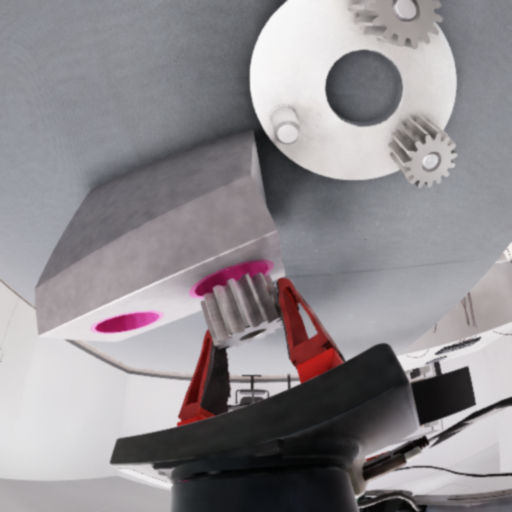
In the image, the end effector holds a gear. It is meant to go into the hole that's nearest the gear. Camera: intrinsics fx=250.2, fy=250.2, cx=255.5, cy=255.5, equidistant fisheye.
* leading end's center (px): (236,292)
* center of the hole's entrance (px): (232,281)
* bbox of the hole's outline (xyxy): [194, 262, 268, 296]
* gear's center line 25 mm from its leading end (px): (252,333)
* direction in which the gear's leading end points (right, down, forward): [-0.36, -0.81, 0.46]
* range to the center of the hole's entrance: 14.5 cm
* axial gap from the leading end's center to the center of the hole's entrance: 8 mm
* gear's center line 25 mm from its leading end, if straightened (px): (252,334)
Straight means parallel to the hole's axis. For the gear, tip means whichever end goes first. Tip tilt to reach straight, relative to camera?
8° toward the camera.
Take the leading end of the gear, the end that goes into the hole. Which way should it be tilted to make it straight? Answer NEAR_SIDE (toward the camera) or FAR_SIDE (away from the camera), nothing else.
NEAR_SIDE
